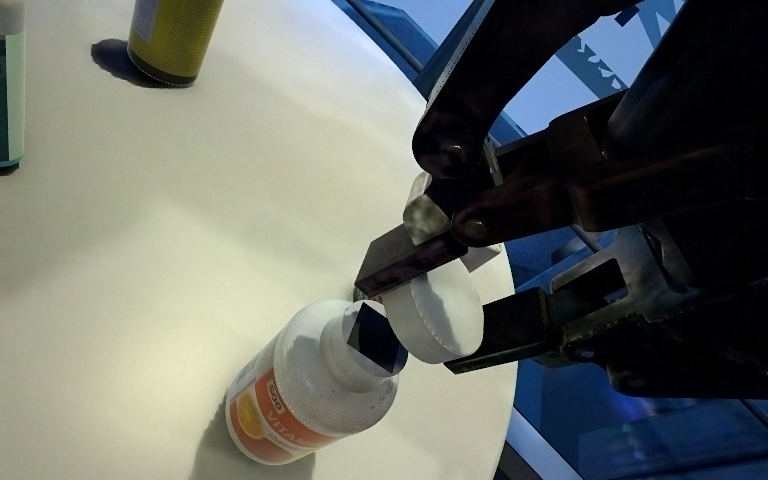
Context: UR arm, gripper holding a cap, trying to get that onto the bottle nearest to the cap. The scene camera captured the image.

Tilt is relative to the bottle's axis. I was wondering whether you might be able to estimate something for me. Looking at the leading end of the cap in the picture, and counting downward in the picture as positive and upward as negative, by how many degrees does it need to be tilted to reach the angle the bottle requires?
+11°
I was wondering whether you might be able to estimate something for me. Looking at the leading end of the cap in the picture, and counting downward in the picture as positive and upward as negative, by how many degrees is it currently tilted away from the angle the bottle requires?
-11°
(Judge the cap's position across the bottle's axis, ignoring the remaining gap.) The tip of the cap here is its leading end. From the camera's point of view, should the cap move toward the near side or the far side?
Toward the near side.
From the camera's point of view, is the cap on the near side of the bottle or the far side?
The far side.
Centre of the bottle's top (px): x=377, y=336
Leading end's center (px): x=422, y=305
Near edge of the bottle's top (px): x=350, y=355
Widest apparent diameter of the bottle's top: 83 px
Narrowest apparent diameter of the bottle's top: 59 px
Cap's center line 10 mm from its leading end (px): x=445, y=295
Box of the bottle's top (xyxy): [342, 299, 408, 377]
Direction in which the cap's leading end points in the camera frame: [-0.70, 0.41, 0.58]
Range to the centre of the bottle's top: 14.1 cm
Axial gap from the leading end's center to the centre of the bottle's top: 25.1 mm
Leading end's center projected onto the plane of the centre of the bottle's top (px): x=379, y=334
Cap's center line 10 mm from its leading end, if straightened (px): x=441, y=291
